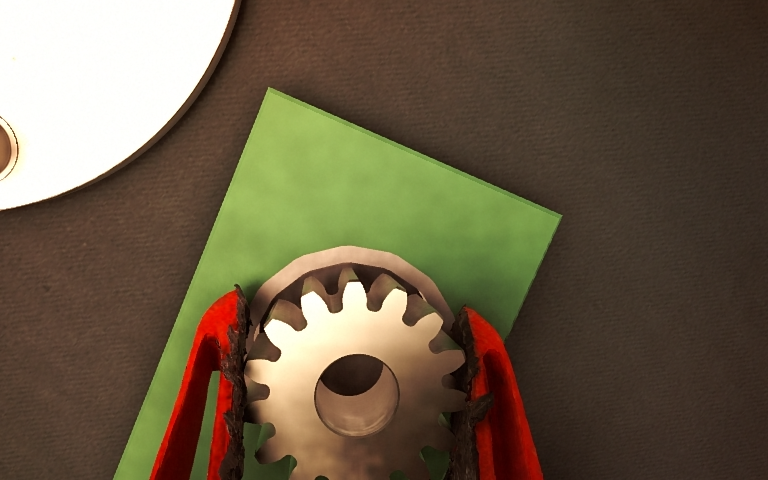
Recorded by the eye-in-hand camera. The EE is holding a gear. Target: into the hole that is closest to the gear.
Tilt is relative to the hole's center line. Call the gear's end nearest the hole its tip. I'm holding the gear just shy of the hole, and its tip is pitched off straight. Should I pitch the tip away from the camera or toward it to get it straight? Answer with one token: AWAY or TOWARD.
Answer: TOWARD
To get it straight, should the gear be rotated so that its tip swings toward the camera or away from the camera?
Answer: Toward the camera
